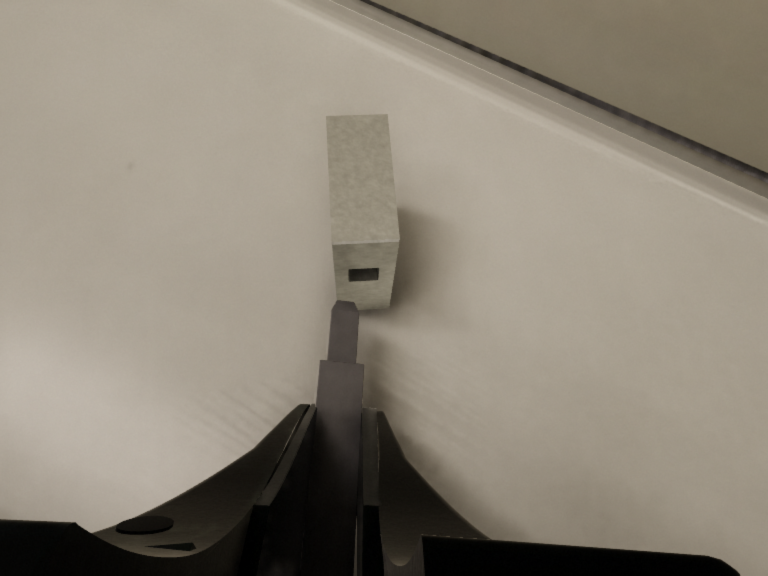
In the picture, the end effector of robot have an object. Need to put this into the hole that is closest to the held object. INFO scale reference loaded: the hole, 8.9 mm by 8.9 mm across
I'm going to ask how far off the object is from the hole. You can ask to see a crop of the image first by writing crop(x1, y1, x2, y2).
crop(240, 230, 410, 400)
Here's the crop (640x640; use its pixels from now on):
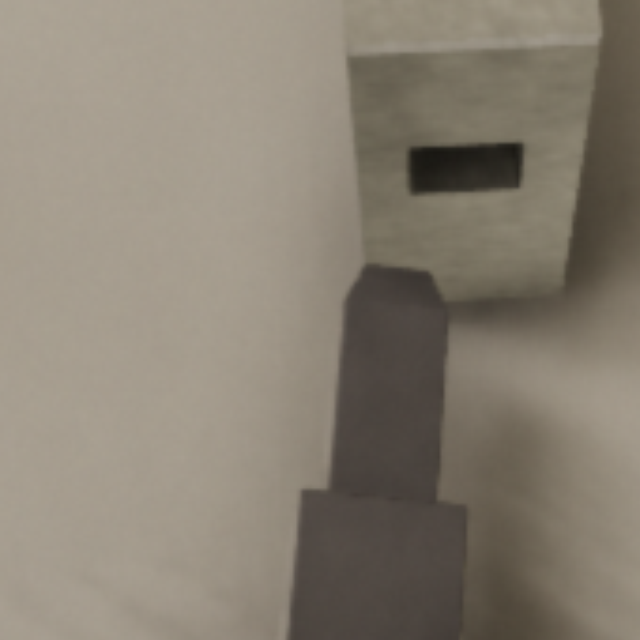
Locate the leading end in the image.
(393, 279)
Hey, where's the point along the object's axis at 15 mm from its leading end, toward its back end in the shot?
(380, 459)
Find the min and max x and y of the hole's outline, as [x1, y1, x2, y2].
[407, 142, 524, 194]
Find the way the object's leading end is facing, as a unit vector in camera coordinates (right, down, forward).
[0.03, -0.88, 0.48]
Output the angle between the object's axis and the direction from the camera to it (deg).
63
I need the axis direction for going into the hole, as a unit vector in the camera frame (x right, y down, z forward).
[-0.08, -0.92, 0.38]
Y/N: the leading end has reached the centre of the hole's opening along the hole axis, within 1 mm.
No
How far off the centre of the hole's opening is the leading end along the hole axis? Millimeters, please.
6.9 mm
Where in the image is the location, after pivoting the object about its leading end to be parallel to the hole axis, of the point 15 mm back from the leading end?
(403, 465)
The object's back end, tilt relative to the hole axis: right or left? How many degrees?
6 degrees left
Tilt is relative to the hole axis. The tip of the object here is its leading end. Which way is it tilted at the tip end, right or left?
right
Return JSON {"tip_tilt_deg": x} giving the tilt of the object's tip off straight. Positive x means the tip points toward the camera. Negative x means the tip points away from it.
{"tip_tilt_deg": -6}
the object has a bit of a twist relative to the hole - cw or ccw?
cw
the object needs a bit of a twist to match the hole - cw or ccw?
ccw
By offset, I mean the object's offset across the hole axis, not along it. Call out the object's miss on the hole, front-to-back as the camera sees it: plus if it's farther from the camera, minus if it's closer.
+4.8 mm
